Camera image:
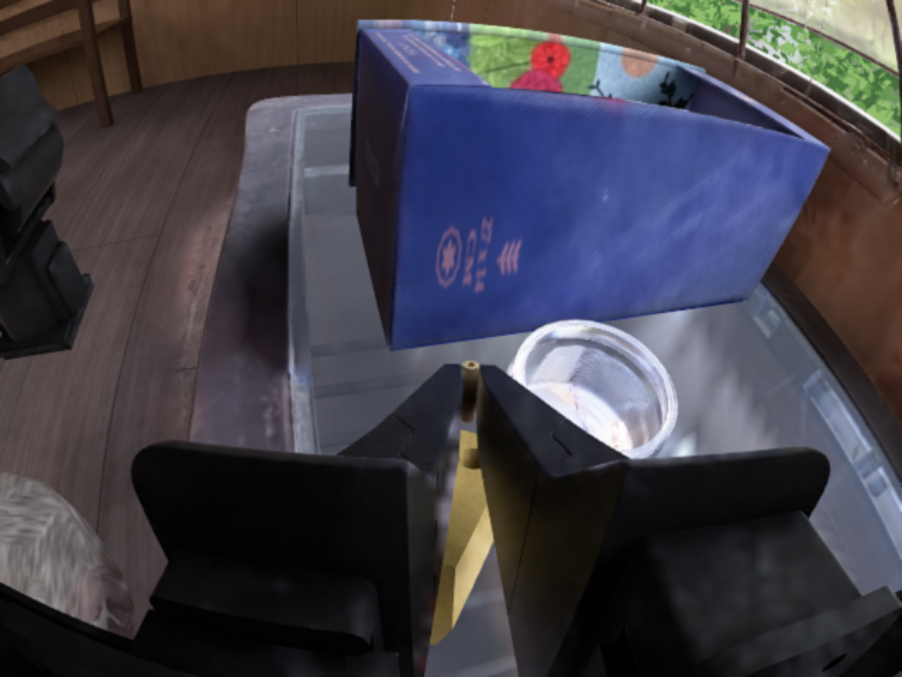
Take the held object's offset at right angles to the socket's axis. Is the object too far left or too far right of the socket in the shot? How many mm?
Left, 2.5 mm
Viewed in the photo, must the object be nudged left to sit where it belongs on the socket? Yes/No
No
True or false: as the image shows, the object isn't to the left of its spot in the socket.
False
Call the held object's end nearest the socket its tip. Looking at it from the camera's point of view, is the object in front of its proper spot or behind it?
front
